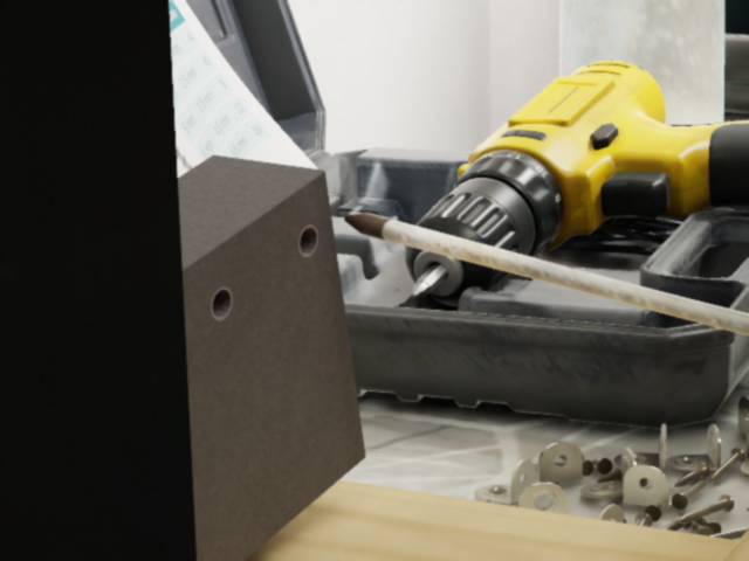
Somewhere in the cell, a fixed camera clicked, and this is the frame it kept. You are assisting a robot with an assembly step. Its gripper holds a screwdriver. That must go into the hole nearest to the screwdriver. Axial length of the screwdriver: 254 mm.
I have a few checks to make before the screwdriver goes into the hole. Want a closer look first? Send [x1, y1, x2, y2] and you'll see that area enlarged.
[230, 100, 430, 300]
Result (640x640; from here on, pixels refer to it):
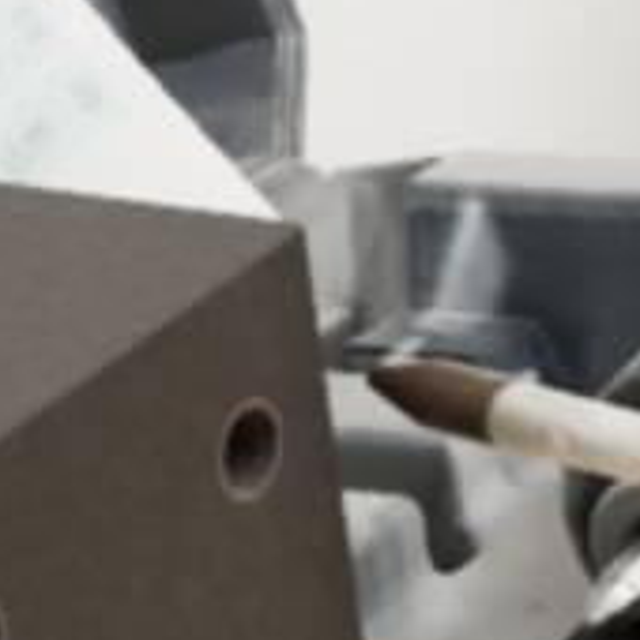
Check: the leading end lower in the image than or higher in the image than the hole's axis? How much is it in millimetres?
6.6 mm higher
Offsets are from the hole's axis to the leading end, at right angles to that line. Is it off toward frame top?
Yes
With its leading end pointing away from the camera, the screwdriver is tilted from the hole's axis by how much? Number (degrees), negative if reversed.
1.8
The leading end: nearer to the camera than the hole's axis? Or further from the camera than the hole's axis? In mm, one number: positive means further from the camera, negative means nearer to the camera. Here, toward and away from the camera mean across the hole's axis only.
7.3
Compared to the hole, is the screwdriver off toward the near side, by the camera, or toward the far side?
Toward the far side, 7.3 mm.
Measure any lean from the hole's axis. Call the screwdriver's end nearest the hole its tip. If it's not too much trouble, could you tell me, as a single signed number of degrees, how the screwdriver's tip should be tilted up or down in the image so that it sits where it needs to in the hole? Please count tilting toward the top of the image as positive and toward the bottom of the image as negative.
-4.3°
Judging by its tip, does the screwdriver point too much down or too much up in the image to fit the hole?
up
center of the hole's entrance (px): (250, 449)
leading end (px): (371, 377)
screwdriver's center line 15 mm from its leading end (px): (536, 417)
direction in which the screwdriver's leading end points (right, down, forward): [-0.80, -0.21, 0.56]
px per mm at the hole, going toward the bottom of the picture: 13.7
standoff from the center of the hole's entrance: 4.7 mm
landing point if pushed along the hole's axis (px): (318, 369)
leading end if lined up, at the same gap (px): (303, 457)
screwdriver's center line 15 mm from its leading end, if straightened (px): (543, 403)
